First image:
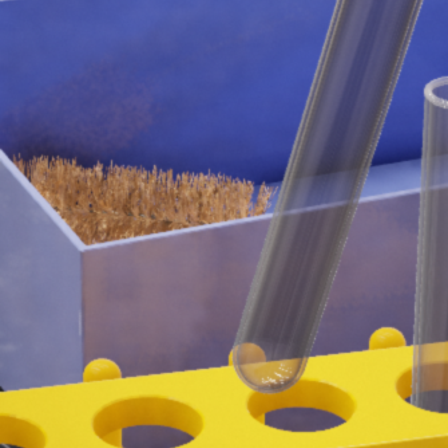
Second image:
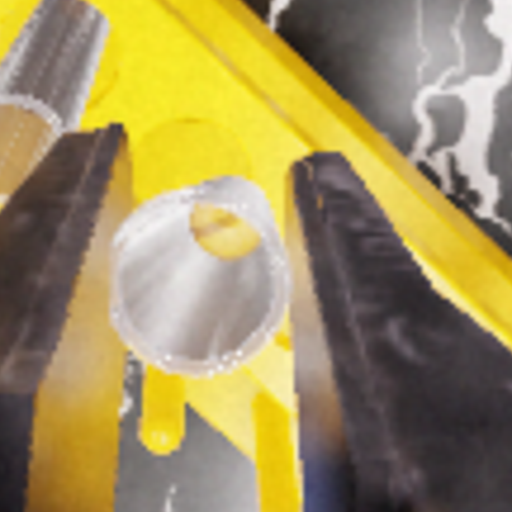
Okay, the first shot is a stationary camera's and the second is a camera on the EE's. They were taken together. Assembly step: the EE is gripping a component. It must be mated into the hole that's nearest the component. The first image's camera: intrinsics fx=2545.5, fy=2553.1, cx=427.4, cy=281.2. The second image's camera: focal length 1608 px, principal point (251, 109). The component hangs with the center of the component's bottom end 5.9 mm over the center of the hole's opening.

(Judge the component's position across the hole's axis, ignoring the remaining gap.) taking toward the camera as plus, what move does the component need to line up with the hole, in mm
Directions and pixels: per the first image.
-3 mm

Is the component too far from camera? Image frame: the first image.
No

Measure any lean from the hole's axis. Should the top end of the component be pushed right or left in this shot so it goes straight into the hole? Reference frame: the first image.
Left.

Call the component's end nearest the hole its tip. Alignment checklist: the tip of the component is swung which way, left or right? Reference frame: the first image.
left

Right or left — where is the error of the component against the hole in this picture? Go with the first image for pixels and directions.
Left

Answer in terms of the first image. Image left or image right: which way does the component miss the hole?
Image left

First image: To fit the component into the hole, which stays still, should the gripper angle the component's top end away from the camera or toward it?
Angle the top end 5.7 degrees away from the camera.

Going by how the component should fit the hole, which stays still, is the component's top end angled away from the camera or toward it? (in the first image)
The top end is angled 5.7 degrees toward the camera.
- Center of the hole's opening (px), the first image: (301, 404)
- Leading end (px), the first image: (260, 385)
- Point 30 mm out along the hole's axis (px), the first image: (305, 272)
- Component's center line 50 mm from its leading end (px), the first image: (324, 178)
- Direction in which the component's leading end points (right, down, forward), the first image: [-0.28, 0.82, 0.51]
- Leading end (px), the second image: (229, 219)
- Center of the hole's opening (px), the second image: (188, 179)
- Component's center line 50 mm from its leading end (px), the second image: (222, 231)
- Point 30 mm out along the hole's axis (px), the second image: (186, 228)
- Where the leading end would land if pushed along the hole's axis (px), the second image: (228, 209)
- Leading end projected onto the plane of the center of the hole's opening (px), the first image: (260, 411)

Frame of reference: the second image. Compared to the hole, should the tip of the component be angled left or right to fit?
Left.
